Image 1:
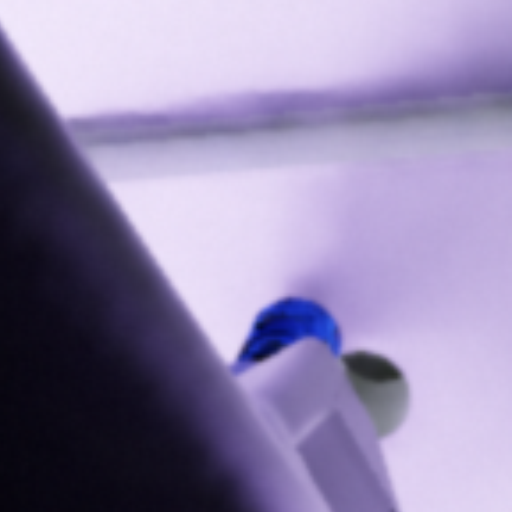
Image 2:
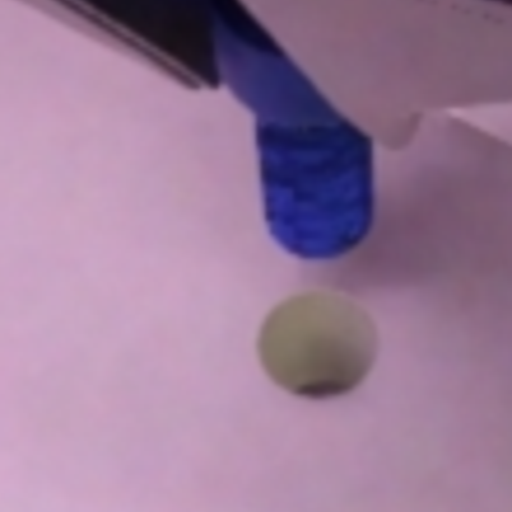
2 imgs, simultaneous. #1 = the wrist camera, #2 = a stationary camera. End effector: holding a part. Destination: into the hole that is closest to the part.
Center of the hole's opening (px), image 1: [362, 397]
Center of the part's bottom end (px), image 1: [296, 338]
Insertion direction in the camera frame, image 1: [0.19, -0.38, 0.90]
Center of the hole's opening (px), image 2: [318, 342]
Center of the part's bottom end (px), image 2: [319, 211]
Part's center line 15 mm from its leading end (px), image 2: [311, 94]
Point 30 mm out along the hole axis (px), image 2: [303, 110]
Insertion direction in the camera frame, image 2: [0.03, 0.40, 0.91]
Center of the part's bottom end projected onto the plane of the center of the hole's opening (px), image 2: [321, 238]
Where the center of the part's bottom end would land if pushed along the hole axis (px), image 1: [302, 323]
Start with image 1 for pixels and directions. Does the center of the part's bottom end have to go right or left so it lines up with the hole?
Right
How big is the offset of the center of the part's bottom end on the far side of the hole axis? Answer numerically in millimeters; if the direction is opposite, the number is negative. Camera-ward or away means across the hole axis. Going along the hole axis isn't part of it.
-5.0
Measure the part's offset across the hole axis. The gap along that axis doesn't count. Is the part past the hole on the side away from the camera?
No
